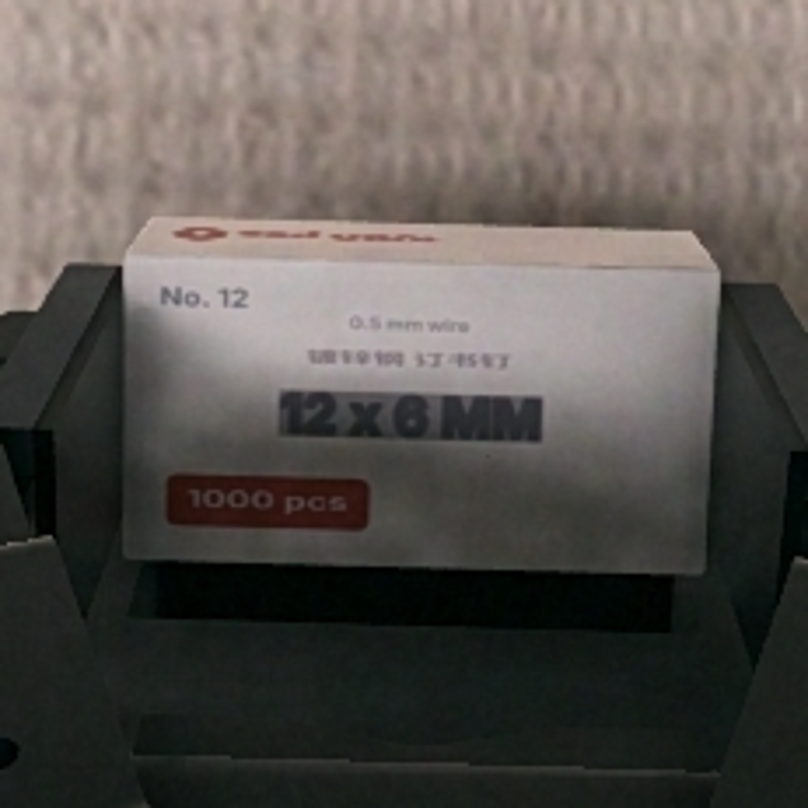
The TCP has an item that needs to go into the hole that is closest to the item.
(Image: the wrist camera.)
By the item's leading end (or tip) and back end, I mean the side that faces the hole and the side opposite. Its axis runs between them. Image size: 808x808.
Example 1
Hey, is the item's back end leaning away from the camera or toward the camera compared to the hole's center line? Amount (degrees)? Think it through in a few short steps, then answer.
Leading end at x=413, y=534
20 mm back along its center line: x=419, y=340
If it were straight, that would be at x=418, y=352
The difference has a component of 14.0 px away from the camera
At about 4.73 px/mm, that's 14.0 / 4.73 = 3.0 mm
Its back end leans asin(3.0 / 20) = 9° that way, so its leading end points toward the camera
=> Away, 9°
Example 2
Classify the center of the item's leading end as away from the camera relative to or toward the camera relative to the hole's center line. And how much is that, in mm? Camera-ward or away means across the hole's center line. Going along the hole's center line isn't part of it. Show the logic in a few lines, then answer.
Leading end at x=413, y=534, hole at x=414, y=576
Gap along the axis ≈ 7.2 mm
Pushed straight in, it lands at x=411, y=597
Its miss has a component of 20.9 px toward the camera
Scale that way ≈ 5.96 px/mm
Offset = 20.9 / 5.96 = 3.5 mm
=> Toward, 3.5 mm
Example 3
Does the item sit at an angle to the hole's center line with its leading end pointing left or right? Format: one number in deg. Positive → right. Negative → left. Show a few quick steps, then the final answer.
Leading end at x=413, y=534
20 mm back along its center line: x=419, y=340
If it were straight, that would be at x=418, y=352
The difference has a component of 0.1 px left
At about 10.34 px/mm, that's 0.1 / 10.34 = 0.0 mm
Its back end leans asin(0.0 / 20) = 0° that way
=> 0
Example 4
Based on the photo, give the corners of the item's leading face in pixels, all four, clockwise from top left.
x=148, y=496, x=678, y=510, x=705, y=577, x=121, y=561
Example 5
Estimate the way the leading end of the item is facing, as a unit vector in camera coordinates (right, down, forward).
[-0.03, 0.99, 0.13]
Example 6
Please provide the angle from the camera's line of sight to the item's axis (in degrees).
65°
